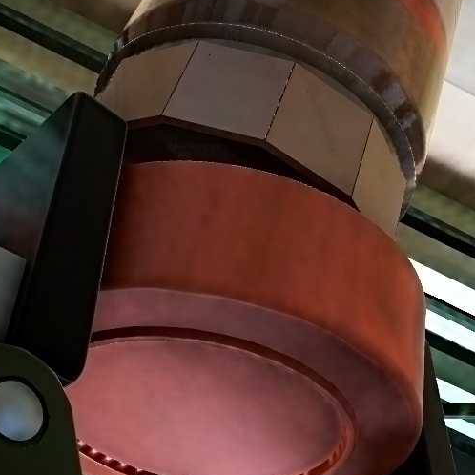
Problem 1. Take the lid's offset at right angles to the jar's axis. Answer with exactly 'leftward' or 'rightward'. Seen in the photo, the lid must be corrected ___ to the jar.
leftward

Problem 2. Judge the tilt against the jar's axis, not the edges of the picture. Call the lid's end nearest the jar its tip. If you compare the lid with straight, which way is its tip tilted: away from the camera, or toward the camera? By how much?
Away from the camera, 6 degrees

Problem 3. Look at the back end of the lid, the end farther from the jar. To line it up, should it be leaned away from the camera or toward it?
Away

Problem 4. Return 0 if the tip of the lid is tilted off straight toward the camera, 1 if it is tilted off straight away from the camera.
1

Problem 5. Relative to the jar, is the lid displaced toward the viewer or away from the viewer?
Away from the viewer

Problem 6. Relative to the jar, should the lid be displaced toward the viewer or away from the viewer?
Toward the viewer

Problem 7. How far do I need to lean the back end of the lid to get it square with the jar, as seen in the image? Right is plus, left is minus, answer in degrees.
-8°
